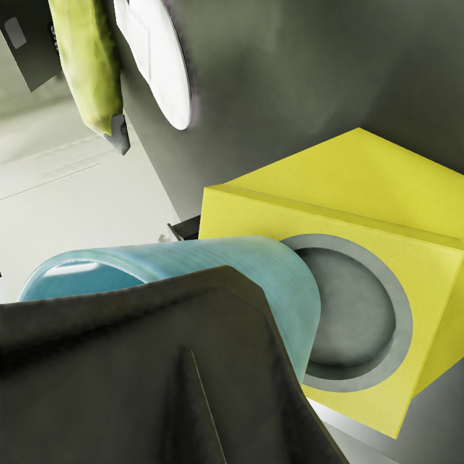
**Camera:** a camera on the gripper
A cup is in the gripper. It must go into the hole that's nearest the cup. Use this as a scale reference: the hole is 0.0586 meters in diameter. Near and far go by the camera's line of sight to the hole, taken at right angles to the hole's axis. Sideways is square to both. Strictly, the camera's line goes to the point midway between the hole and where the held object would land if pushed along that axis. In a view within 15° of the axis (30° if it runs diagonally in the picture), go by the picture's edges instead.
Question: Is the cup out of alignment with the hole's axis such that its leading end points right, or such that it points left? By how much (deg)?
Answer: Right, 2°
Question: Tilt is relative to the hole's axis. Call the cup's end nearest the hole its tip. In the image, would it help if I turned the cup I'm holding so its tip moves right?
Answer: No
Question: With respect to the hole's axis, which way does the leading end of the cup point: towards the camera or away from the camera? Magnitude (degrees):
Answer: Away, 1°
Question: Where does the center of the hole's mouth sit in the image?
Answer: (318, 315)
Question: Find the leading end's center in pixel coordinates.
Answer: (258, 296)
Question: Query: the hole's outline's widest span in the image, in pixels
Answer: 148 px
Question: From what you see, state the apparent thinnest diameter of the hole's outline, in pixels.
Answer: 124 px
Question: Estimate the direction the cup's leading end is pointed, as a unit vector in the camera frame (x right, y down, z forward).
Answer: [0.48, -0.18, 0.86]
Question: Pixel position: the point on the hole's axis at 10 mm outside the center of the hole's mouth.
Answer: (312, 326)
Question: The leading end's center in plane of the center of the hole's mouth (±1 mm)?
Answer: No
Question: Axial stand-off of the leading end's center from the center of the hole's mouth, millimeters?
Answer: 5 mm
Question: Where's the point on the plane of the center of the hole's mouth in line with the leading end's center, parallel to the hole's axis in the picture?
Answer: (262, 292)
